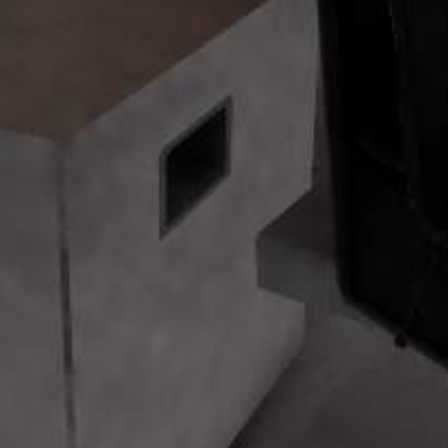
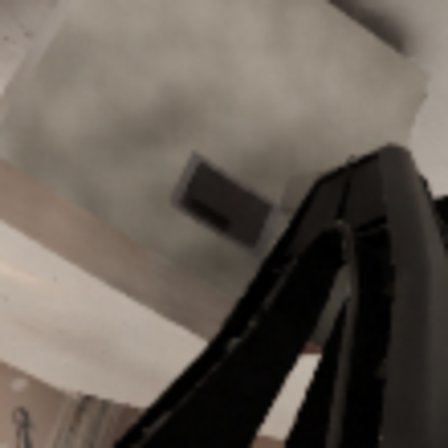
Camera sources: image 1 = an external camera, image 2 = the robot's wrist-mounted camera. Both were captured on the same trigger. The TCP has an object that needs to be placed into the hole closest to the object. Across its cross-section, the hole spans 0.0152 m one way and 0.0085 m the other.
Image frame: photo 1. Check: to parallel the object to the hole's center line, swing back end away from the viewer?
Yes

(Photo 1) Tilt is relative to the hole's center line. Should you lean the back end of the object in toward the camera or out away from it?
away

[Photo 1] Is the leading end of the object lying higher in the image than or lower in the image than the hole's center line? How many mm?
4.9 mm lower

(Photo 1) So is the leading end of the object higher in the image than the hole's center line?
No

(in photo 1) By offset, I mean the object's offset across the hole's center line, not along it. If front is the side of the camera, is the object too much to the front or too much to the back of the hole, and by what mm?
Too much to the front, 6.8 mm.

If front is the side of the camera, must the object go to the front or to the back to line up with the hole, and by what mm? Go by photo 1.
To the back, 6.8 mm.

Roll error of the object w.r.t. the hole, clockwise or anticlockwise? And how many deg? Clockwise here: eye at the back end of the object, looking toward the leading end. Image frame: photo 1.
5.7 degrees anticlockwise

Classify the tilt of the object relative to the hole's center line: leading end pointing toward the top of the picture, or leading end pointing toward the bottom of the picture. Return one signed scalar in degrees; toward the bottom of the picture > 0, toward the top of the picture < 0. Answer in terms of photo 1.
-4.5

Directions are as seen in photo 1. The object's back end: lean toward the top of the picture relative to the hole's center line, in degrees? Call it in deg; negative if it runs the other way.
-4.5
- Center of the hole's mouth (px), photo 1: (197, 163)
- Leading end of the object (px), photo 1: (290, 231)
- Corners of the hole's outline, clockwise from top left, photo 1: (166, 154), (226, 104), (225, 172), (166, 227)
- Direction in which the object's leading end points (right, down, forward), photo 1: [-0.85, -0.24, 0.47]
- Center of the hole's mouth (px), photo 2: (226, 205)
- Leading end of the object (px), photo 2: (313, 210)
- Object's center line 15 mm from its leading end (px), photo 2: (379, 204)
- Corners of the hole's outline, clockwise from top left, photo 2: (199, 160), (272, 206), (253, 250), (178, 204)
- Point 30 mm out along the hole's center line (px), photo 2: (320, 170)
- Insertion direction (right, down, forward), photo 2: [-0.51, 0.32, 0.80]
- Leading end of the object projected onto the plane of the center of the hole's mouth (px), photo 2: (269, 224)
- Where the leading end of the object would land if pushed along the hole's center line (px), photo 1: (163, 203)

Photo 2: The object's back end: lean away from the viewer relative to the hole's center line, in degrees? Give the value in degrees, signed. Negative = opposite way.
+6.9

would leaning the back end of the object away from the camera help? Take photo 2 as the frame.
no
